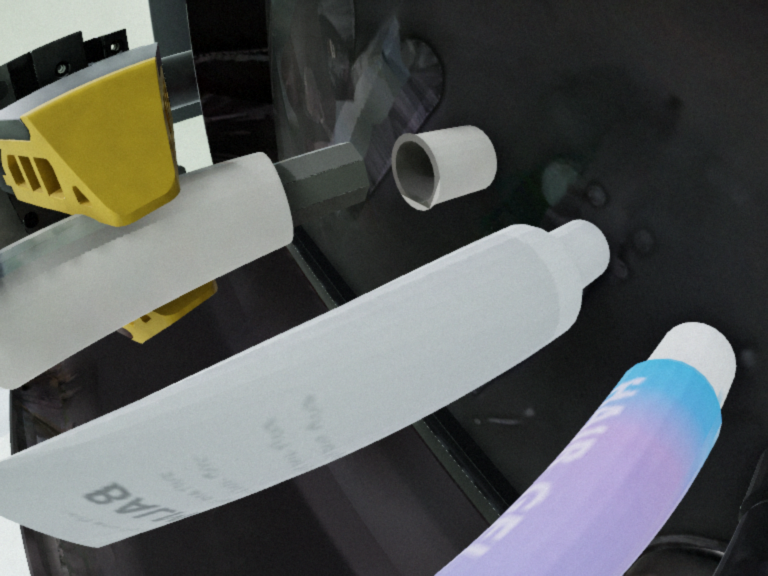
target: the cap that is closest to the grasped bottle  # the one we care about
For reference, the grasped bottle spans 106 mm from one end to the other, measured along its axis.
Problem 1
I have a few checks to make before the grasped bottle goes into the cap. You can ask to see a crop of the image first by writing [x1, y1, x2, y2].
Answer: [120, 0, 560, 440]
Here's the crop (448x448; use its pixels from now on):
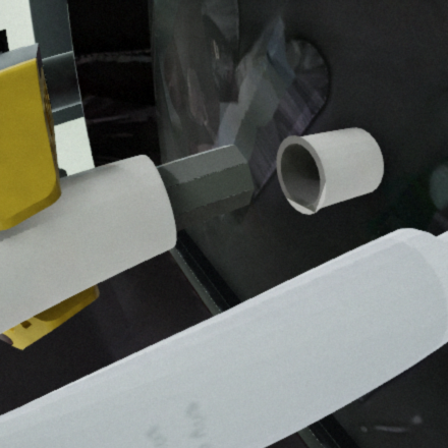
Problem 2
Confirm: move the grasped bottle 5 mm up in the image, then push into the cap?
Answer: Not yet. That move goes the wrong way. Shift the grasped bottle 5 mm down in the image. Then guide it straight in.
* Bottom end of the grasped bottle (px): [236, 174]
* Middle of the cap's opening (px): [299, 175]
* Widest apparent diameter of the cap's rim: 65 px
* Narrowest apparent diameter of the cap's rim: 37 px
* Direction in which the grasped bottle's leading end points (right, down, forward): [0.83, -0.39, 0.39]
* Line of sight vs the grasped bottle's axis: 65°
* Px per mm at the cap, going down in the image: 3.4
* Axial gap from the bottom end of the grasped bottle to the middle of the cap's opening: 19 mm
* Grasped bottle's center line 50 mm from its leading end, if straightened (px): [48, 239]
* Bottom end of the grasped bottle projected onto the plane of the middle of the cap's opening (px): [295, 159]
